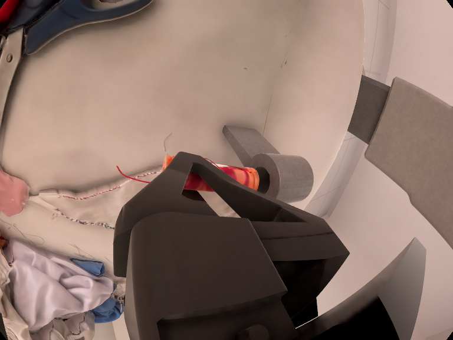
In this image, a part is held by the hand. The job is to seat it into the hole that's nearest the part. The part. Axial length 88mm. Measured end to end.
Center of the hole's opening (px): (260, 180)
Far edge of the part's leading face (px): (244, 182)
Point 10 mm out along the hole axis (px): (249, 181)
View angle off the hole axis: 49.8°
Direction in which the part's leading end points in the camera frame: [0.89, 0.13, 0.44]
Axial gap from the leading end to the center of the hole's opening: 7.3 mm
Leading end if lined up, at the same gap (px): (252, 181)
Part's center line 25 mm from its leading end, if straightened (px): (219, 183)
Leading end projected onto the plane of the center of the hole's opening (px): (260, 181)
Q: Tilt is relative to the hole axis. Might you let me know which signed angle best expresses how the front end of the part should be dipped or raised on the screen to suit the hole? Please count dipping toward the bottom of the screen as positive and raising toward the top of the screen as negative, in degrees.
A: -8.1°
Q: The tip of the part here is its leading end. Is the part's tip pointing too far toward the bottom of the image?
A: Yes
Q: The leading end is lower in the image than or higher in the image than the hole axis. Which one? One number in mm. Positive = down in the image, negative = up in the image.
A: 0.6
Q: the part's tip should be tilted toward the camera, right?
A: no
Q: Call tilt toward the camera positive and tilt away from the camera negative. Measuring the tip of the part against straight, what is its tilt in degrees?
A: +3.4°
